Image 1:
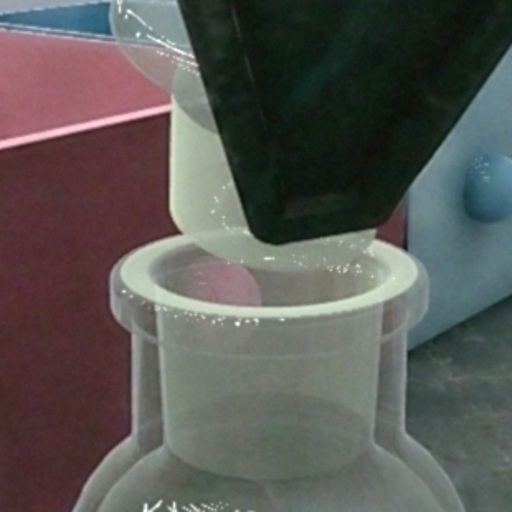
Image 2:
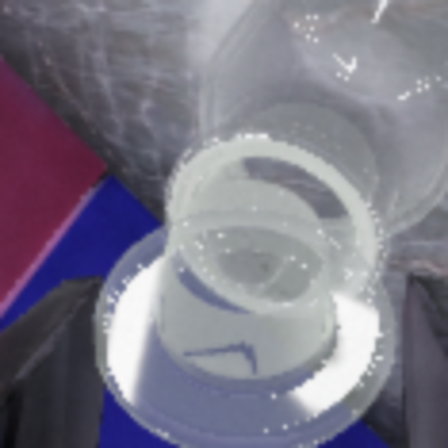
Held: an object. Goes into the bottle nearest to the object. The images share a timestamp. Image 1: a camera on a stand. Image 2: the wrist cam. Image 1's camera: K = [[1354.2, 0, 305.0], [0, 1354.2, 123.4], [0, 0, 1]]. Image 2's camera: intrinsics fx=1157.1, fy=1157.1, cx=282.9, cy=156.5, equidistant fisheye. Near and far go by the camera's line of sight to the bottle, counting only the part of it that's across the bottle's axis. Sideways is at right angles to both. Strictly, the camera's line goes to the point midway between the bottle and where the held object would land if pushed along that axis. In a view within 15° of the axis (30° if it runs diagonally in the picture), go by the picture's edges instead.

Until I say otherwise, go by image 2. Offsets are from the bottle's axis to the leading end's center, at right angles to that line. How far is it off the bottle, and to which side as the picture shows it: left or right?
2 mm to the left
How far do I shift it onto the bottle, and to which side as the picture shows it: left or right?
2 mm to the right
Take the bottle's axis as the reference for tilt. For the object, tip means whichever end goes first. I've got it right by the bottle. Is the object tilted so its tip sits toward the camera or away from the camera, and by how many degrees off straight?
Tip away from the camera, 12°
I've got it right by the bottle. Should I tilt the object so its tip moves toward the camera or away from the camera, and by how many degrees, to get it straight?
Tip toward the camera, 12°
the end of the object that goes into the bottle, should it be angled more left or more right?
right
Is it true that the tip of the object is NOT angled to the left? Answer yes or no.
no
